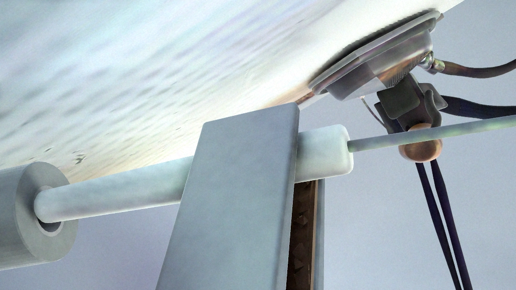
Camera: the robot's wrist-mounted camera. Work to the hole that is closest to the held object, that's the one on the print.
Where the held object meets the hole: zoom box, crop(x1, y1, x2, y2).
crop(0, 110, 180, 290)
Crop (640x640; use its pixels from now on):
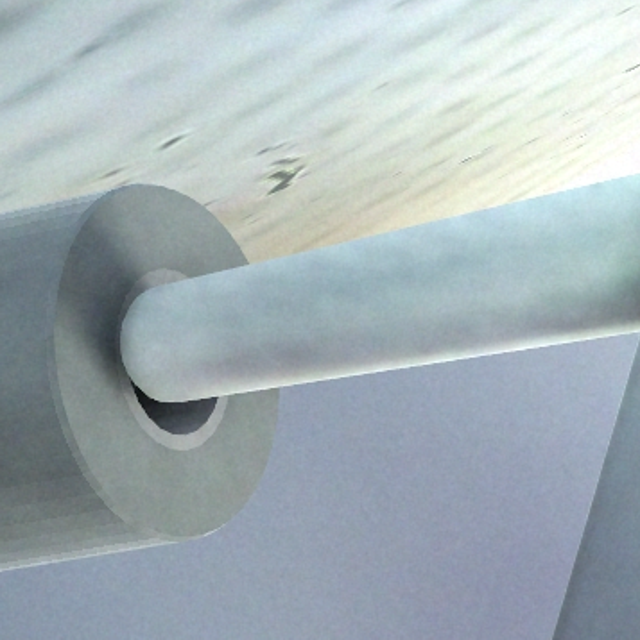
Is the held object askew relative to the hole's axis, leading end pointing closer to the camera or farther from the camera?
farther
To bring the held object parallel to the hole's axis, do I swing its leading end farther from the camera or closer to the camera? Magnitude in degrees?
closer, 3 degrees
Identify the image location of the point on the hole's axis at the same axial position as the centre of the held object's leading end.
[188, 356]
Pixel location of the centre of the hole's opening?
[175, 358]
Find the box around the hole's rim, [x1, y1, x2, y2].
[125, 283, 221, 435]
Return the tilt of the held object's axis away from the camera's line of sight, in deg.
51 degrees
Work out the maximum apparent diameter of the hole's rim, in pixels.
153 px
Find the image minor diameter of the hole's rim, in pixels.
94 px
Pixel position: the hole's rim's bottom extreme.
[188, 434]
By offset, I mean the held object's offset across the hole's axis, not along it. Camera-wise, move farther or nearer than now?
Farther
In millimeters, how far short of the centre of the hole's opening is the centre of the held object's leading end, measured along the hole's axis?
1 mm
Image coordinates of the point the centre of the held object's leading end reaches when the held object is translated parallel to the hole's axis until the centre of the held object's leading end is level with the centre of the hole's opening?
[138, 349]
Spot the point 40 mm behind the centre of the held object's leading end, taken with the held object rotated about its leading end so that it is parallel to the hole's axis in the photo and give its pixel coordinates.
[570, 266]
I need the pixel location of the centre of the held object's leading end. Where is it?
[152, 346]
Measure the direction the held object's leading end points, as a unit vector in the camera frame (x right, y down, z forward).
[-0.93, 0.19, 0.33]
